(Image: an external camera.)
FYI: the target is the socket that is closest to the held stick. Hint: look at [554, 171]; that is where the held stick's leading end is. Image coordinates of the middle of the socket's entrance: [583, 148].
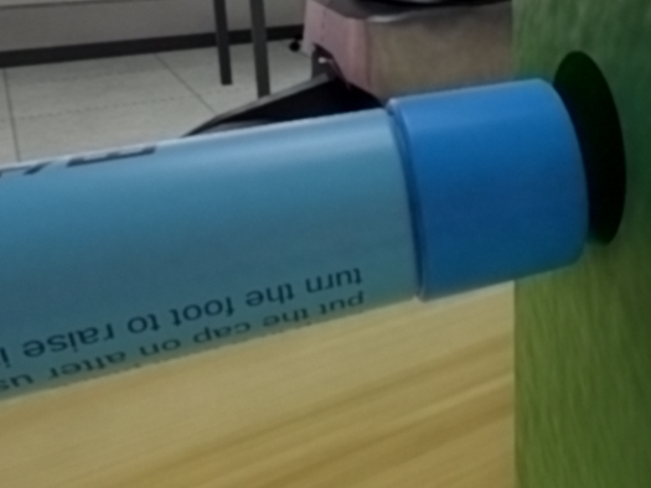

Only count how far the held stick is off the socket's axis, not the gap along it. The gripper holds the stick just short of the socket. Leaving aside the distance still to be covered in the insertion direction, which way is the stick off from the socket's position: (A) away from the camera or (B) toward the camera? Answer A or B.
A
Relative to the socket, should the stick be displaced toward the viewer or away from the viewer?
Toward the viewer
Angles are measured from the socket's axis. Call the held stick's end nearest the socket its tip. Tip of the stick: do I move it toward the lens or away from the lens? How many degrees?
Away from the lens, 1.6°
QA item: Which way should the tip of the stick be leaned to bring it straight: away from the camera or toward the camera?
The tip should be leaned 1.6° away from the camera.
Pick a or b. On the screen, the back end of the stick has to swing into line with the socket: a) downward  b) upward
b
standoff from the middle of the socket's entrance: 4.4 mm
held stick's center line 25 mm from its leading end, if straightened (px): [367, 197]
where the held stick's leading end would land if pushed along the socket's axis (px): [583, 166]
